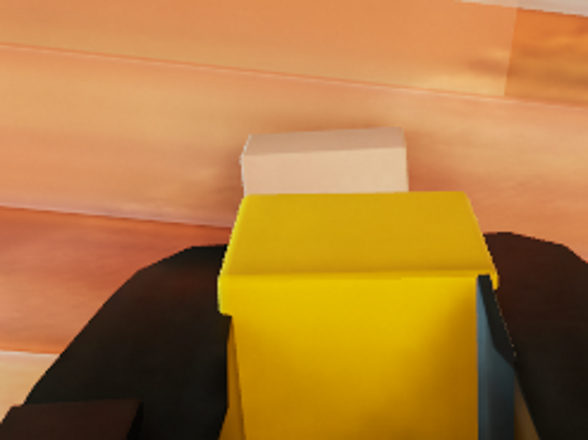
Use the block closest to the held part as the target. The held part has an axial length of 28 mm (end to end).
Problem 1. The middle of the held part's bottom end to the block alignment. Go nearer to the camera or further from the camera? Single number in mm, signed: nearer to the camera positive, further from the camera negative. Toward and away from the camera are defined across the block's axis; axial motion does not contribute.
-8.7
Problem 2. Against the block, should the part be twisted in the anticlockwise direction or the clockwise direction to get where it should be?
anticlockwise
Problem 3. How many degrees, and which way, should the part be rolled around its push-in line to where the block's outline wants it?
2.8° counterclockwise.
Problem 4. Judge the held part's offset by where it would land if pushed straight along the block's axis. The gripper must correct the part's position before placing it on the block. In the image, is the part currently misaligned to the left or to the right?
To the right
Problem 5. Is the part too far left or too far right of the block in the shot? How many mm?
Right, 4.7 mm
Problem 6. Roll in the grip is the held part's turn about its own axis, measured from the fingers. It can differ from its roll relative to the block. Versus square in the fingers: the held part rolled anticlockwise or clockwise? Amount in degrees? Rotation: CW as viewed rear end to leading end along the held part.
Clockwise, 2.0 deg
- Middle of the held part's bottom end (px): (357, 293)
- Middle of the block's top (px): (329, 229)
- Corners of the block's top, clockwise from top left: (238, 155), (407, 146), (414, 298), (255, 308)
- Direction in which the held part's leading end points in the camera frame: [-0.07, -0.36, 0.93]
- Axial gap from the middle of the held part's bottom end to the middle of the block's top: 45.4 mm
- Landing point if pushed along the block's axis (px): (358, 183)
